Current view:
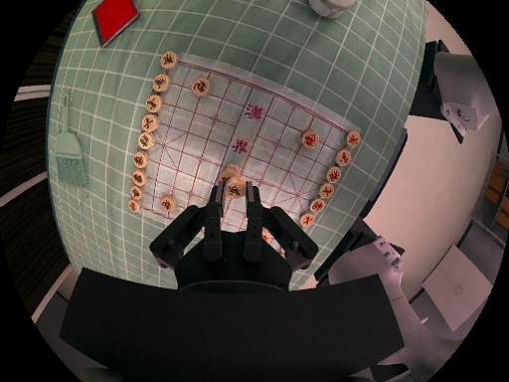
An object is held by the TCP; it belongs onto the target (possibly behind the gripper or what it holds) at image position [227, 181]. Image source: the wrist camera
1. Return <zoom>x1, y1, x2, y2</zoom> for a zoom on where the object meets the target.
<zoom>200, 120, 300, 220</zoom>
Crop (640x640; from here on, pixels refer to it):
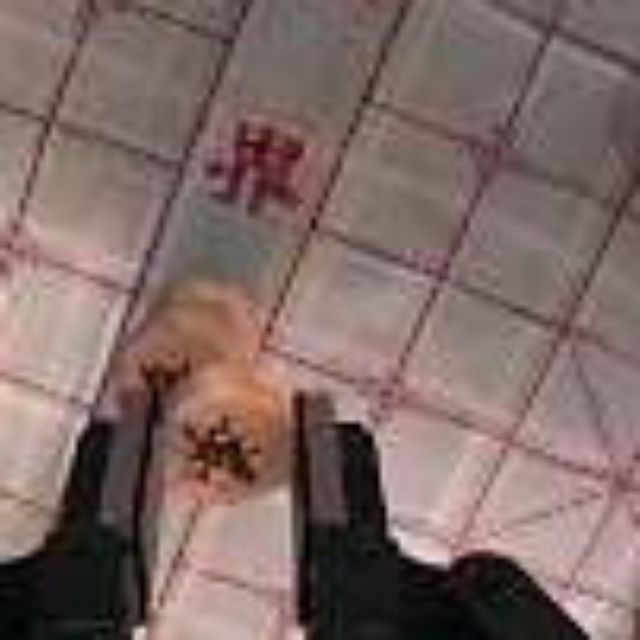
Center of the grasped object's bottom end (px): (228, 419)
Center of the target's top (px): (176, 390)
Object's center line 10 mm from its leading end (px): (226, 453)
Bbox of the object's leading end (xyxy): [159, 360, 297, 474]
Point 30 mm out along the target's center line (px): (154, 456)
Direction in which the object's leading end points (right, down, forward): [-0.06, -0.60, 0.80]
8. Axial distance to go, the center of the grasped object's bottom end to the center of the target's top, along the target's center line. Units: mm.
Hard to tell from this far: about 0 to 16 mm. A closer look would settle it.
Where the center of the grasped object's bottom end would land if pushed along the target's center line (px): (230, 406)
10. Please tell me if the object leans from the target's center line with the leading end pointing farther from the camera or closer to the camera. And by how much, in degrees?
Hard to tell from this view: probably between 24.0° closer and 6.0° farther. I'd look again from closer, or from another side.
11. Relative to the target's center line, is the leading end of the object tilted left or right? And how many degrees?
Hard to tell from this view: probably between 25.0° left and 3.0° right. A closer look or another angle would help.
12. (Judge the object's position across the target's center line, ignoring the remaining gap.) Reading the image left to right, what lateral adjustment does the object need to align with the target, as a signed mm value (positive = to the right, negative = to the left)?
-10.4 mm
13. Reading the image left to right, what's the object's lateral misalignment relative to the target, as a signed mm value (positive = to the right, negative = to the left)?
+10.4 mm
